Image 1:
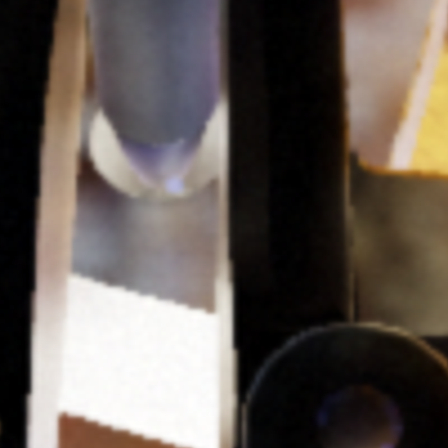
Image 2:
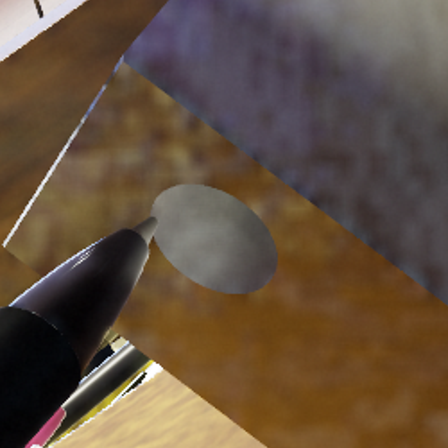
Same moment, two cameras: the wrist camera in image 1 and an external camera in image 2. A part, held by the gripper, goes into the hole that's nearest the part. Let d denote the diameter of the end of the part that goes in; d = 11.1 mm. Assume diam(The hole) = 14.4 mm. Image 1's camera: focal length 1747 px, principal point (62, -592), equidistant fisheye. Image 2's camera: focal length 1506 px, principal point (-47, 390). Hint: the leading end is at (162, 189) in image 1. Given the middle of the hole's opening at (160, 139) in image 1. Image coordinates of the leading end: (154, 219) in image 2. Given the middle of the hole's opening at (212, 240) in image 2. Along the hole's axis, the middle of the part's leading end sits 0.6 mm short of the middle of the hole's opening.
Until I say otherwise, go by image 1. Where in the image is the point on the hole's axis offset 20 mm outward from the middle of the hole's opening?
(156, 32)
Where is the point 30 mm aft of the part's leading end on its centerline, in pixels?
(156, 48)
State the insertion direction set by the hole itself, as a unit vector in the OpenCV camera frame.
[0.06, 0.82, 0.58]
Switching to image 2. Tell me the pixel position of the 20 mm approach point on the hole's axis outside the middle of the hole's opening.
(119, 371)
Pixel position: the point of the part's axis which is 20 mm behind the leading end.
(44, 339)
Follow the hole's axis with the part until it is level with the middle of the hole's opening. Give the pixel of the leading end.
(157, 216)
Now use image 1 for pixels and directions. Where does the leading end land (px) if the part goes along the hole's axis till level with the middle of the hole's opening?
(162, 192)
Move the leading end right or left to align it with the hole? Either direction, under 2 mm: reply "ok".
ok
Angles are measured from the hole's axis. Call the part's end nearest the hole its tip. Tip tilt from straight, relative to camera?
5° away from the camera.
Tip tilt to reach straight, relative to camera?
5° toward the camera.
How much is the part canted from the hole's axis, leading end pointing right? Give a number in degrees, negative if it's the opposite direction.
0
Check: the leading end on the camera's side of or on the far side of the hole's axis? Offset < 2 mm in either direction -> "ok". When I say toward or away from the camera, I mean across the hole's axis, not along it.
camera's side
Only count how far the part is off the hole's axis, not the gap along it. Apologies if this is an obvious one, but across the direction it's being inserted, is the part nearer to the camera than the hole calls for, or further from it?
nearer
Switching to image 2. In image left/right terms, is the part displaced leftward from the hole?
Yes
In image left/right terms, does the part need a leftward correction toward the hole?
No
